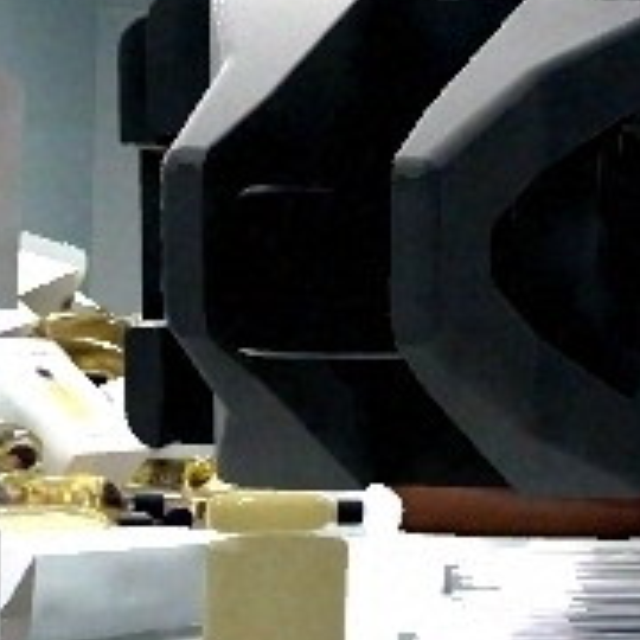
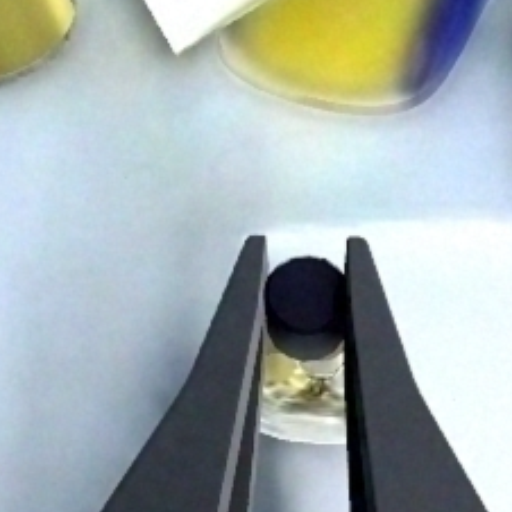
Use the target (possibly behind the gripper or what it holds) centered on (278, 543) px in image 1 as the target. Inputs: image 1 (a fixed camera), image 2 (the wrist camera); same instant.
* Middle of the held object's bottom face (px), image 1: (327, 353)
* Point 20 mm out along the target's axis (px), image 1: (285, 309)
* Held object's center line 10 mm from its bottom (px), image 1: (328, 239)
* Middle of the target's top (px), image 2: (321, 333)
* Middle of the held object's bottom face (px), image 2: (306, 322)
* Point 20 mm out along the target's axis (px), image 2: (322, 301)
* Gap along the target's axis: 16.4 mm
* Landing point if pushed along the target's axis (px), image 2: (307, 347)
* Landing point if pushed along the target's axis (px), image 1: (321, 539)
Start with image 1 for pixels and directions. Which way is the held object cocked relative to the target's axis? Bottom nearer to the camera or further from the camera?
Further
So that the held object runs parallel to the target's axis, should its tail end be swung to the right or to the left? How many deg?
Right, 1 deg
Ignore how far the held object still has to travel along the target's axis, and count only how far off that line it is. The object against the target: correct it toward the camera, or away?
toward the camera
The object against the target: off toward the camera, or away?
away
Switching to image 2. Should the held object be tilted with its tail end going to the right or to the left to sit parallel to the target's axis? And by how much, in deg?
0 deg
